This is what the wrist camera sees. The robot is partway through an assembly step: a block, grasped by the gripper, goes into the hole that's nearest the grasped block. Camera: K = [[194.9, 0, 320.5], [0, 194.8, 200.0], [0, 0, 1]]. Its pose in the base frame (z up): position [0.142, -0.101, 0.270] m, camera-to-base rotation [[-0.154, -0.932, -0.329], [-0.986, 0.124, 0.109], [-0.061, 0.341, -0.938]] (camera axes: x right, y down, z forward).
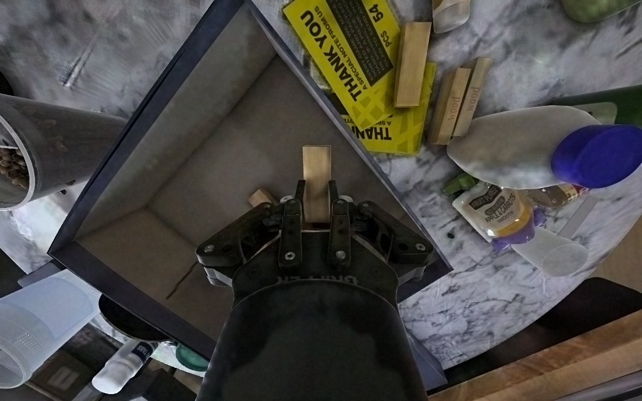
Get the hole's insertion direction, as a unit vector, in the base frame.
[-0.99, 0.16, 0.00]
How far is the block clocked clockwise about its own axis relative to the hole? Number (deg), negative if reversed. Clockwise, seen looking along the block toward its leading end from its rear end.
-3
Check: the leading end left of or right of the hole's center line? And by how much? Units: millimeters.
left, 6 mm
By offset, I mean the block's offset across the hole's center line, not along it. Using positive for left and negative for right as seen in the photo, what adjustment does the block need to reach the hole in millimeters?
-6 mm
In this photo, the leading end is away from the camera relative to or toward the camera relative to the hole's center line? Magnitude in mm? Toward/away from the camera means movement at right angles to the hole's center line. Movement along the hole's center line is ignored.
Can't tell exactly from this view: somewhere between 2 mm toward and 8 mm away. I'd look again from closer, or from another side.
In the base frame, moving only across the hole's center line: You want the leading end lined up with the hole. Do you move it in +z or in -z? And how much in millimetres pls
Hard to tell from this view: probably between 2 mm -z and 8 mm +z. I'd look again from closer, or from another side.
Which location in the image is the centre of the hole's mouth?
(323, 224)
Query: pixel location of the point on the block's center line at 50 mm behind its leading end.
(317, 173)
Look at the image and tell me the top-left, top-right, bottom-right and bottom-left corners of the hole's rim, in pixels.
(312, 220), (337, 222), (336, 229), (309, 227)
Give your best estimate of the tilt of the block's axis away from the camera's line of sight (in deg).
65°
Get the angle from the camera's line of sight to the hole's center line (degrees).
63°
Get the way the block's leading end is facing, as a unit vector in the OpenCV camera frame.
[0.01, 0.94, 0.33]
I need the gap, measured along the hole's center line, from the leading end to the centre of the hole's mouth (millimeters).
3 mm
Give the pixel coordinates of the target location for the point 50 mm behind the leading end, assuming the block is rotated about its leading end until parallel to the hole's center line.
(318, 173)
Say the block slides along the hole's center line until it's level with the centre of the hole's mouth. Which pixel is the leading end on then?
(318, 222)
